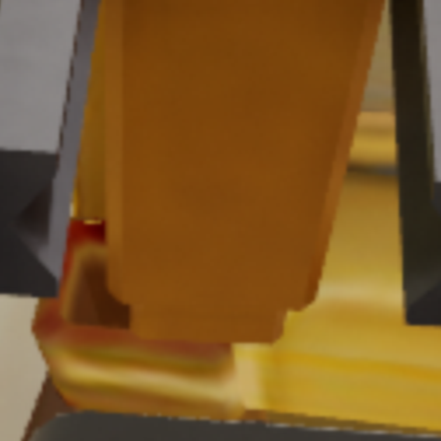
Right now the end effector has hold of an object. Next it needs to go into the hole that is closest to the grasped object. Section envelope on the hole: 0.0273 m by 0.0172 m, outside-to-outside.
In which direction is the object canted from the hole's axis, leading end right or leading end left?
Left

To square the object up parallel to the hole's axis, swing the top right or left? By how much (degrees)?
8° left

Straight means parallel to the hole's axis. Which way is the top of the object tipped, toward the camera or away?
toward

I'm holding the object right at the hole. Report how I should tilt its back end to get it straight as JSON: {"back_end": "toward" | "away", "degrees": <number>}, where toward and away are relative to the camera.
{"back_end": "away", "degrees": 2}

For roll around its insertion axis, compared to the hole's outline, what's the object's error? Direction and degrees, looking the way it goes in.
Counterclockwise 8°

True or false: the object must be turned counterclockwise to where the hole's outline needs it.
False

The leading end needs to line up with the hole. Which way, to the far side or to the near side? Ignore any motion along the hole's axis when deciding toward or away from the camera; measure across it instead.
Far side

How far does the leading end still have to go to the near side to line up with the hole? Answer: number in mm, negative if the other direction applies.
-8.0

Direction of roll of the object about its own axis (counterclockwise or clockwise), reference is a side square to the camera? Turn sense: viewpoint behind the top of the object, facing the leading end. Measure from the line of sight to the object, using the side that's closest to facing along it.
Counterclockwise

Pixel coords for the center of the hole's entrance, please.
(140, 287)

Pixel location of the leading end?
(207, 299)

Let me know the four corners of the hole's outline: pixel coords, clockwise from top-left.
(76, 238), (223, 253), (208, 339), (57, 322)

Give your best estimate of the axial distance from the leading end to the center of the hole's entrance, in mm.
4.9

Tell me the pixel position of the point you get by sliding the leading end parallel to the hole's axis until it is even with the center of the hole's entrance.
(209, 312)

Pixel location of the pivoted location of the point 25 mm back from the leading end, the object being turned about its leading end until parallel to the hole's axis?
(193, 229)

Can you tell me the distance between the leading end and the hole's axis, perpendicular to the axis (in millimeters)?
13.5
